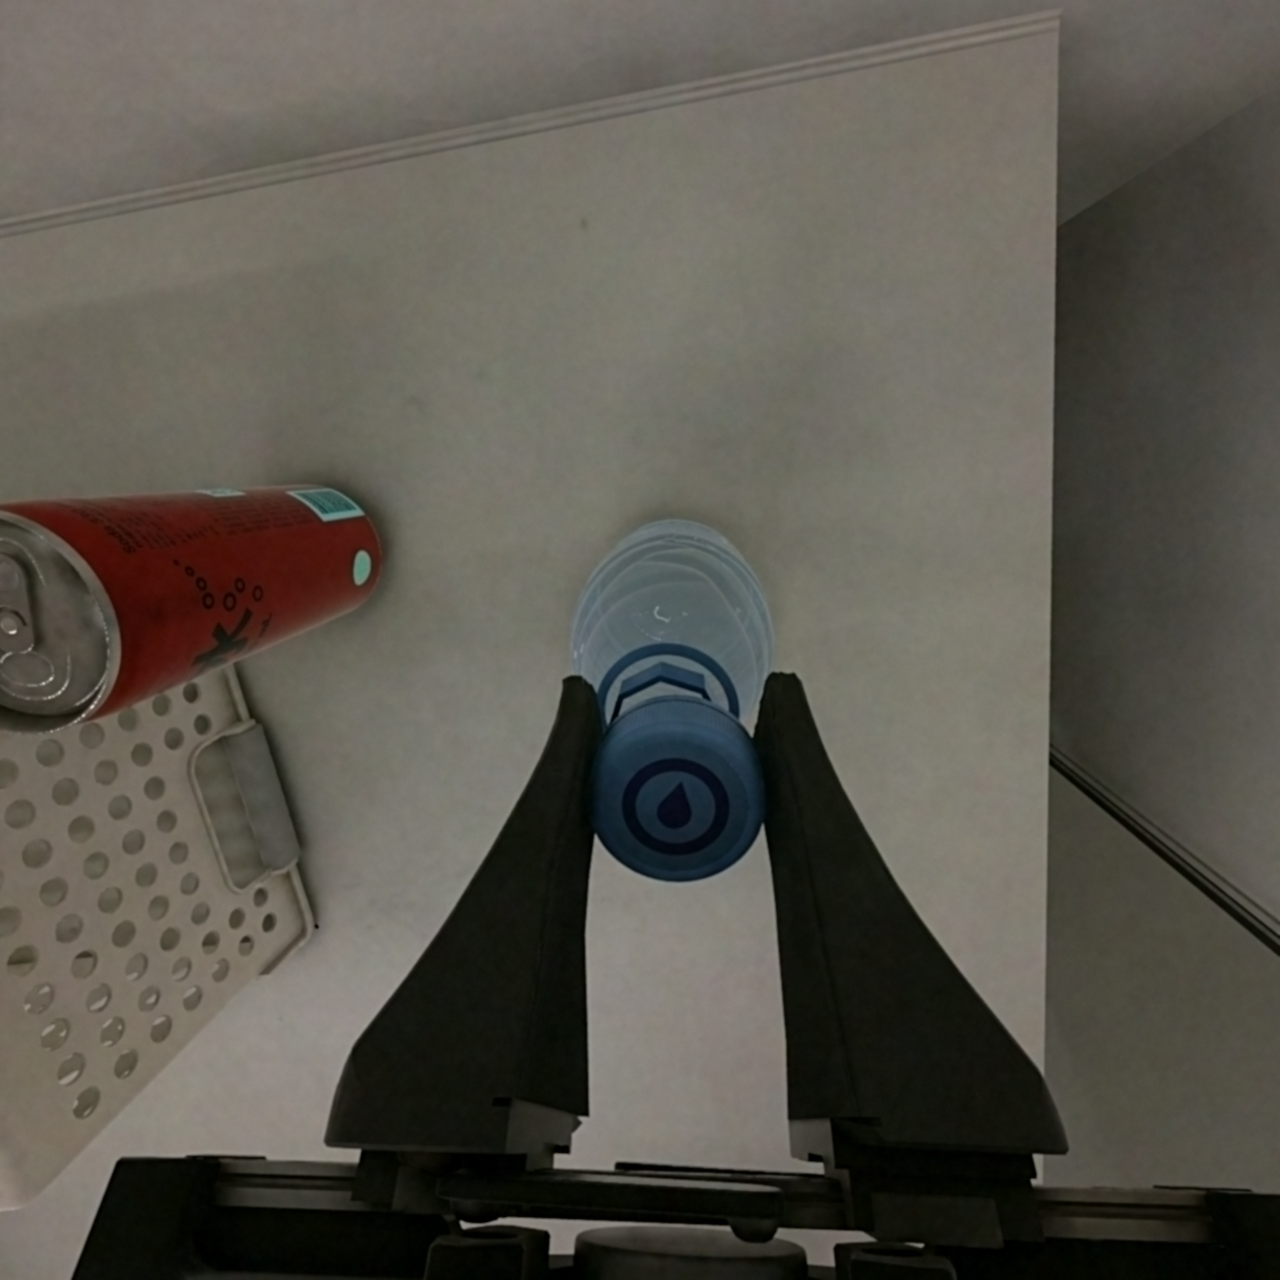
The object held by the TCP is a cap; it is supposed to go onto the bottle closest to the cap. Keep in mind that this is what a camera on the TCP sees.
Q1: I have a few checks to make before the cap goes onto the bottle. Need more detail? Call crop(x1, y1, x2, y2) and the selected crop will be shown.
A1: crop(510, 600, 830, 920)
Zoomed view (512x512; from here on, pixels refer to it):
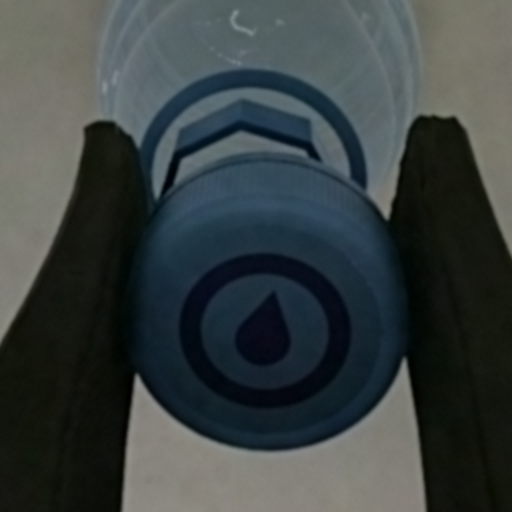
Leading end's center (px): (266, 276)
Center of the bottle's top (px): (247, 213)
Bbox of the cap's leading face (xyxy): [134, 150, 401, 394]
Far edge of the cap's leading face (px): (258, 394)
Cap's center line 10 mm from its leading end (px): (265, 317)
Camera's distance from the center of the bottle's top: 14.1 cm
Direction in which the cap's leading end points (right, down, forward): [0.07, -0.25, 0.96]
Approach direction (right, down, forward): [0.07, -0.25, 0.96]
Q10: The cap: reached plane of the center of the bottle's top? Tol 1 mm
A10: No
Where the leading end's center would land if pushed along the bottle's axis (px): (268, 224)
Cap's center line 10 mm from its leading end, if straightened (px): (265, 317)
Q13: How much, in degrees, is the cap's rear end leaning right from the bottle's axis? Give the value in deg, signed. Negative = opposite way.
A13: 0.0
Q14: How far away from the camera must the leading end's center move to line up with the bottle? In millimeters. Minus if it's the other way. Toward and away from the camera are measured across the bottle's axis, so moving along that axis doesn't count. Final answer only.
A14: -1.5
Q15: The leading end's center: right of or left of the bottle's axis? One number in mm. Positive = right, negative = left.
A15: 2.9
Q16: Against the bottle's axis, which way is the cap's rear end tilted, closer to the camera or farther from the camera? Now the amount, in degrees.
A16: 0.0 degrees
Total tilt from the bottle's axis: 0.0 degrees
